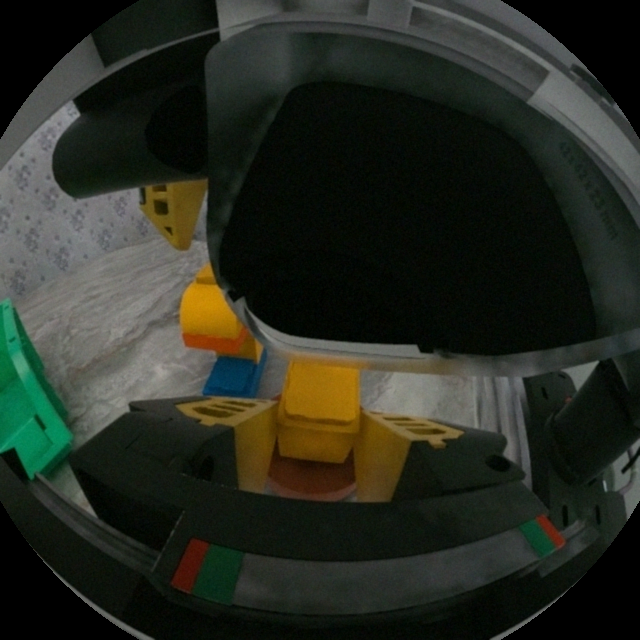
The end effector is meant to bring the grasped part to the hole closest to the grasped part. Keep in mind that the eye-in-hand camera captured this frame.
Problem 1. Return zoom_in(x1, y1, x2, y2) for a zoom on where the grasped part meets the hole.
zoom_in(260, 340, 410, 490)
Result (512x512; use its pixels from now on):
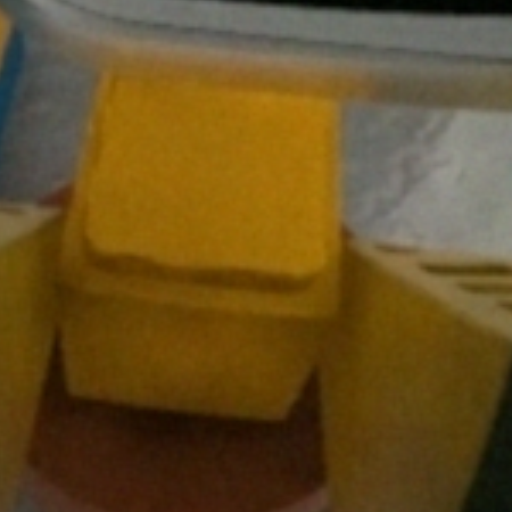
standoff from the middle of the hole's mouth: 4.2 mm
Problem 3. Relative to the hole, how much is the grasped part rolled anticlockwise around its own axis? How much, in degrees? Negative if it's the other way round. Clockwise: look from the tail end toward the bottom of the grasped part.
-3
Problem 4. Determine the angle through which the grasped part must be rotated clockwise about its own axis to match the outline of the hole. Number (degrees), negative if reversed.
-3
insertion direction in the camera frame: [-0.08, 0.83, 0.55]
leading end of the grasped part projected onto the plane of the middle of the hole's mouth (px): (185, 329)
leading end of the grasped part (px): (187, 316)
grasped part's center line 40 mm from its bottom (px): (210, 180)
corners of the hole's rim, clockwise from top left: (96, 231), (285, 245), (291, 414), (73, 399)
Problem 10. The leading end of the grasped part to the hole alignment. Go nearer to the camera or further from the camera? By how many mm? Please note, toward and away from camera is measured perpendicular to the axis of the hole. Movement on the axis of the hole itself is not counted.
further, 2.0 mm
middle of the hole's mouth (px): (187, 319)
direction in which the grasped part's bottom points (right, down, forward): [-0.08, 0.76, 0.65]
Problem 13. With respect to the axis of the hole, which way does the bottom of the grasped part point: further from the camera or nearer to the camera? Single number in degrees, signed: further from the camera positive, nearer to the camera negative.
7
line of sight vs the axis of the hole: 31°
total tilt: 7°
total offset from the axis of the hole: 2.0 mm
